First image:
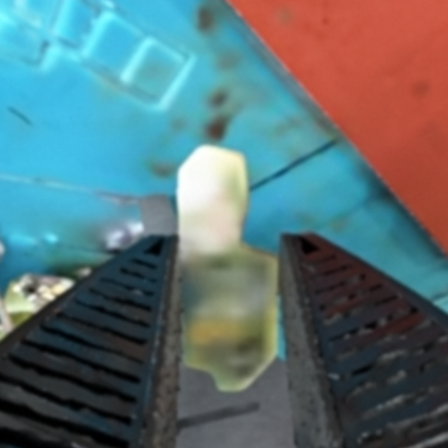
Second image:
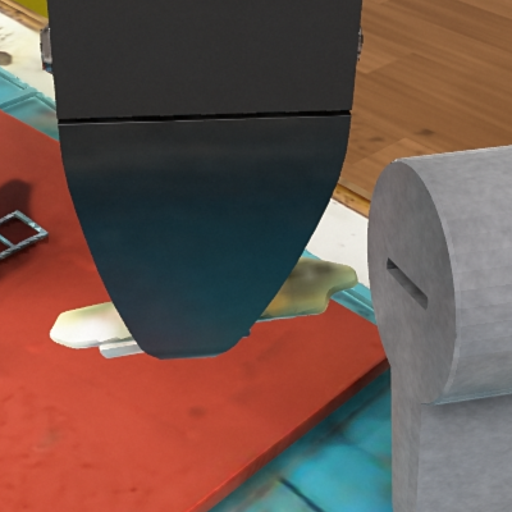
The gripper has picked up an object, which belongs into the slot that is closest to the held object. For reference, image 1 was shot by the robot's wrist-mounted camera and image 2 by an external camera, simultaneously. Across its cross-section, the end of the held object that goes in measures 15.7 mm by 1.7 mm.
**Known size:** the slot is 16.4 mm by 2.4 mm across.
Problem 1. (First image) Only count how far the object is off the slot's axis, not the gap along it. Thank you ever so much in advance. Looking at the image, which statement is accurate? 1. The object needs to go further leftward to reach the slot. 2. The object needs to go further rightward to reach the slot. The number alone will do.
1
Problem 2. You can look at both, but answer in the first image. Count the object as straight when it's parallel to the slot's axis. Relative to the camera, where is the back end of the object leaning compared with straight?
Away from the camera
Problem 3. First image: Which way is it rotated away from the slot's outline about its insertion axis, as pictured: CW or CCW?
CW
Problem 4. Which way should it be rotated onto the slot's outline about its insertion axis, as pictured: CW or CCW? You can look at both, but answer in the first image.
CCW
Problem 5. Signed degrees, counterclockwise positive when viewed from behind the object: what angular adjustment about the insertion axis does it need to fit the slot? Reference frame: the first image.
+8
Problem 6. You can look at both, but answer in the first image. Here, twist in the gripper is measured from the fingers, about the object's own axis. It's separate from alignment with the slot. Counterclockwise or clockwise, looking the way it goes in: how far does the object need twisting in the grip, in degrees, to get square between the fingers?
clockwise, 3 degrees
